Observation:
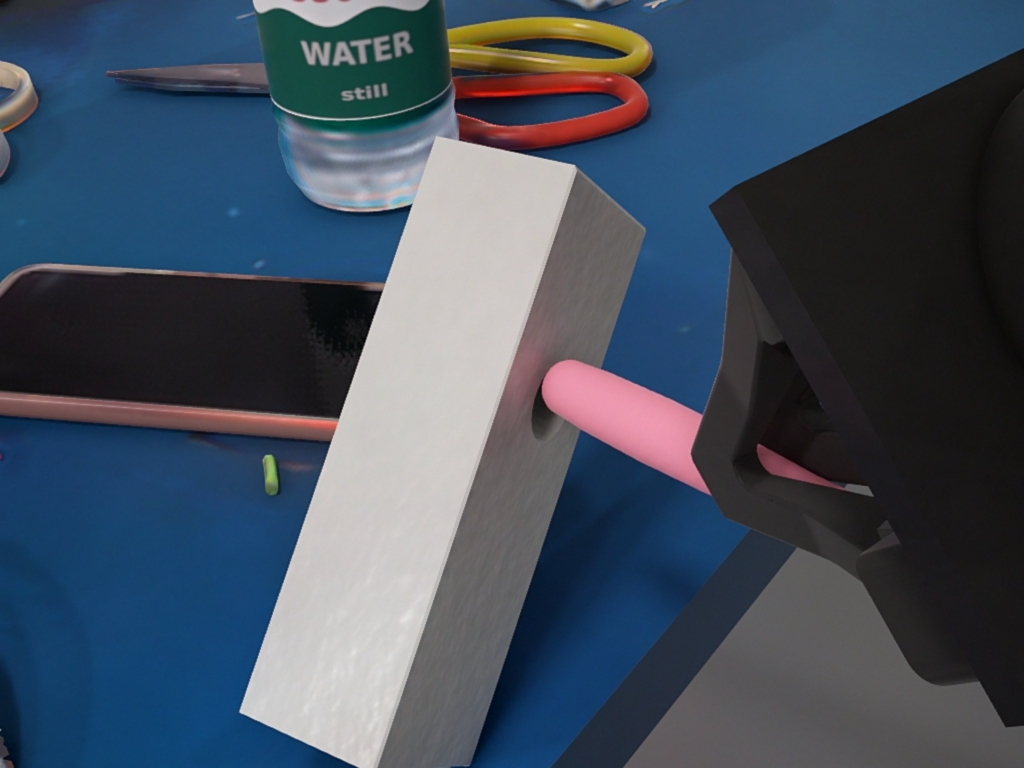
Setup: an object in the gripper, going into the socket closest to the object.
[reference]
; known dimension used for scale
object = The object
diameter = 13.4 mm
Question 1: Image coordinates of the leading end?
[561, 384]
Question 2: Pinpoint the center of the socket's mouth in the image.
[552, 402]
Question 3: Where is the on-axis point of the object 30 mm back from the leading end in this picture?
[656, 431]
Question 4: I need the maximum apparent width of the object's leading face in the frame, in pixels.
56 px
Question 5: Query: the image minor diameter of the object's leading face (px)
40 px
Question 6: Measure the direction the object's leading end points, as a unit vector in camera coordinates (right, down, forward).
[-0.60, -0.30, 0.74]
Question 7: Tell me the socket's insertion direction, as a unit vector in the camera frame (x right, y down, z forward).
[-0.85, -0.25, 0.46]
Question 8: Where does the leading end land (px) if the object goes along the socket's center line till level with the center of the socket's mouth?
[544, 379]
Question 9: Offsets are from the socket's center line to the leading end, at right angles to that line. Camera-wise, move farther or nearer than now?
Farther
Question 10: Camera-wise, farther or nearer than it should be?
Nearer
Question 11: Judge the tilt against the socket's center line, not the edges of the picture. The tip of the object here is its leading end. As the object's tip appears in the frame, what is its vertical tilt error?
Tip tilted up
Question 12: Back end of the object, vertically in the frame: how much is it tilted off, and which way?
7°, down
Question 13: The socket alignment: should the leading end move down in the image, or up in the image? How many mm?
Down, 4.2 mm
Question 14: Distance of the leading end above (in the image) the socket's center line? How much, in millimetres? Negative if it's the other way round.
4.2
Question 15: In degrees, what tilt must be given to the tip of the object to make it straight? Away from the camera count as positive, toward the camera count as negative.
-21°
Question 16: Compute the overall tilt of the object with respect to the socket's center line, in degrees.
22°
